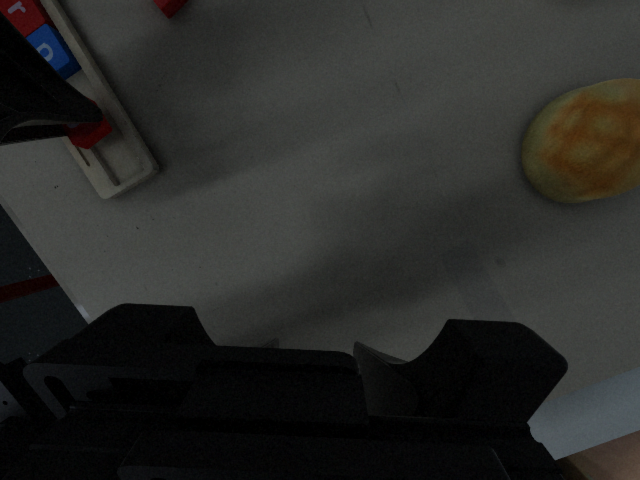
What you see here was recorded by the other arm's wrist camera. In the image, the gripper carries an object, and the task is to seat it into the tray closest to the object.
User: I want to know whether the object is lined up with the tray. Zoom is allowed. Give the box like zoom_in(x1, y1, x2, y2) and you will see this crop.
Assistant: zoom_in(0, 0, 260, 260)
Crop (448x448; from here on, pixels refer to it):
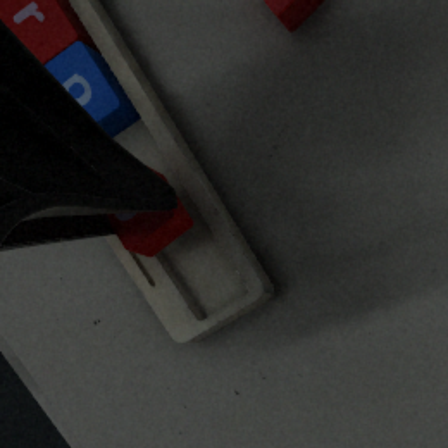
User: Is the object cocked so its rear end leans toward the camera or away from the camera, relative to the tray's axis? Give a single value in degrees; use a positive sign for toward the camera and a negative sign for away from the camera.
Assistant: -5
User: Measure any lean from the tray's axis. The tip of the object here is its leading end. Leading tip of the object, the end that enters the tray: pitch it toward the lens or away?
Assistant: Away
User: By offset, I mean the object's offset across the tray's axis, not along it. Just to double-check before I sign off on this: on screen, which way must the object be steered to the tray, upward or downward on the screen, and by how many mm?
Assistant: Upward, 1.6 mm
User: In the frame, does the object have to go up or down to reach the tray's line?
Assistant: It has to go up in the frame.
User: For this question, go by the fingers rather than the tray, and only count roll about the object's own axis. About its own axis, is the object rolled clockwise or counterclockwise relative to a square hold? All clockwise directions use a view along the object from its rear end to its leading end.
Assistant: Counterclockwise
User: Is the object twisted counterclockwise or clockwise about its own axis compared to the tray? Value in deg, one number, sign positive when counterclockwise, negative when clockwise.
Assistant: 6
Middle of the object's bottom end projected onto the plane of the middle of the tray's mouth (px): x=163, y=218
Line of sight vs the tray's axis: 48°
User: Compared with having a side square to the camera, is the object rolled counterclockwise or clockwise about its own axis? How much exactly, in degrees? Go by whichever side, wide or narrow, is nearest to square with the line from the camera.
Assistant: Clockwise, 33°
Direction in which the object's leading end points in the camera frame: [0.07, -0.03, 1.00]
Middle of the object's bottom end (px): x=156, y=216
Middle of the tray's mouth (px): x=166, y=216
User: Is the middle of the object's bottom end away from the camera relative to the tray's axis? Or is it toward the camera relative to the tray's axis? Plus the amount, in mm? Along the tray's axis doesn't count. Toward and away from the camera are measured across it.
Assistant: Away, 1.4 mm
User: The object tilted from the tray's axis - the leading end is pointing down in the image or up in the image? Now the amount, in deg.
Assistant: Down, 6°
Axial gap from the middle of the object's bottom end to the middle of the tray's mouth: 3.3 mm
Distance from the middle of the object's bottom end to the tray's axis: 2.1 mm
